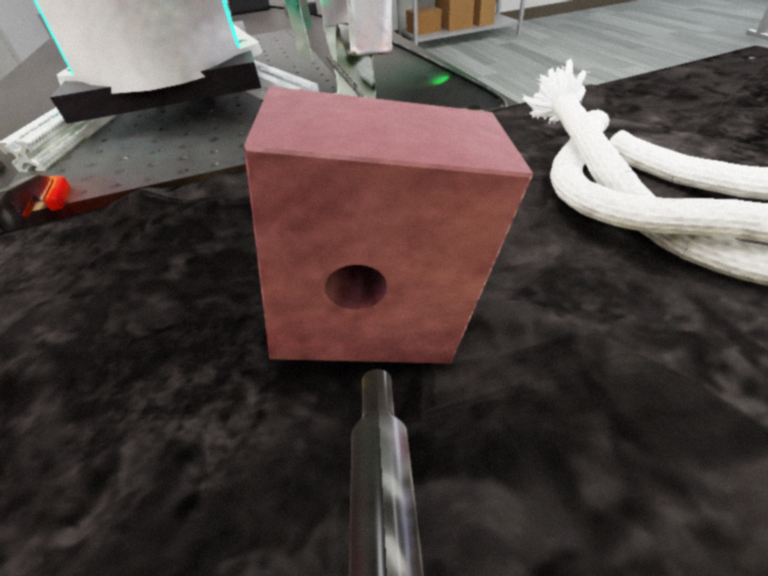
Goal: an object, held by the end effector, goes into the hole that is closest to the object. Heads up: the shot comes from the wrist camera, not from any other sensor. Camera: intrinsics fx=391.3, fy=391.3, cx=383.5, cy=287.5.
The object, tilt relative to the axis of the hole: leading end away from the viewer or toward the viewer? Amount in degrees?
away, 10.7°
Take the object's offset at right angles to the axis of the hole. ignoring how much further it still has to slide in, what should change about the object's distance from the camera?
make it closer
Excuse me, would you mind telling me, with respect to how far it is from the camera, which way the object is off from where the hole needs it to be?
Too far from the camera
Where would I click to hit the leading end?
(376, 379)
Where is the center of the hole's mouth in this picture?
(356, 288)
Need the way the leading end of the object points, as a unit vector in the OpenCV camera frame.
[-0.05, -0.56, 0.83]
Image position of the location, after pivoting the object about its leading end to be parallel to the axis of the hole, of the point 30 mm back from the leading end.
(386, 549)
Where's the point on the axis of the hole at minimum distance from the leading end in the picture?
(357, 375)
